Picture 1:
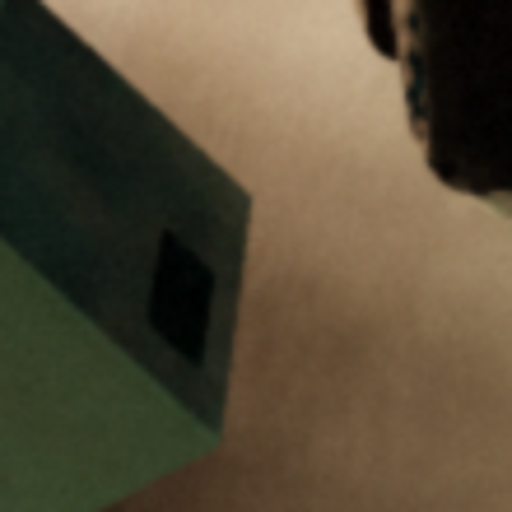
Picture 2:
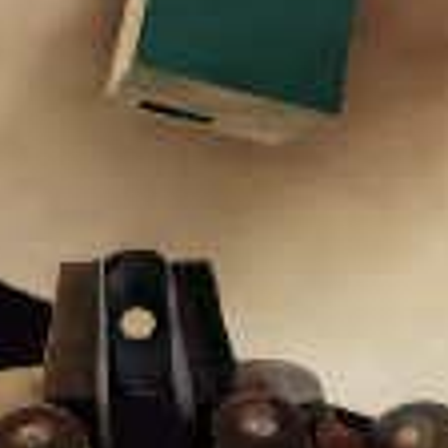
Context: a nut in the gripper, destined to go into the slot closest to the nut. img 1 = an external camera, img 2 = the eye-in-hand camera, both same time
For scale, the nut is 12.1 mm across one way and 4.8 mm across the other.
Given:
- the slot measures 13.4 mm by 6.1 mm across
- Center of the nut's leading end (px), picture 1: (460, 181)
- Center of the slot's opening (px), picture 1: (181, 296)
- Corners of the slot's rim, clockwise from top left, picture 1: (163, 224), (215, 272), (200, 372), (146, 322)
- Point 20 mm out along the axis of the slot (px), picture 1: (379, 178)
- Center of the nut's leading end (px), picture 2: (134, 250)
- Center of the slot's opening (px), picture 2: (176, 113)
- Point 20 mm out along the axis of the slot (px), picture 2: (153, 222)
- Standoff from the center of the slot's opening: 25.3 mm
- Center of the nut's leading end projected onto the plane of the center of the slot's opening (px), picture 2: (163, 113)
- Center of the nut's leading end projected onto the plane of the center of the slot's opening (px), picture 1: (201, 331)
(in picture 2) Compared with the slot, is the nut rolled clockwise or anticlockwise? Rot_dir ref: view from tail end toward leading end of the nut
Anticlockwise
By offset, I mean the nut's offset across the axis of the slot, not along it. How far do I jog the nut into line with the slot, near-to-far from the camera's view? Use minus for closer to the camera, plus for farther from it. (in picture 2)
-2.2 mm
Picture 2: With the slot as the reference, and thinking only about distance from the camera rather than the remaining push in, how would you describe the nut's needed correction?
Closer to the camera
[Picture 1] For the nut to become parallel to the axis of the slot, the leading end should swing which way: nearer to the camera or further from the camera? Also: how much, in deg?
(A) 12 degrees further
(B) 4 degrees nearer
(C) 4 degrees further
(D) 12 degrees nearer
A
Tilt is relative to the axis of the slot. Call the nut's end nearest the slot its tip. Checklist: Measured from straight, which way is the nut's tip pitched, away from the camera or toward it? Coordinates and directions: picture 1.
The tip is pitched 12° toward the camera.
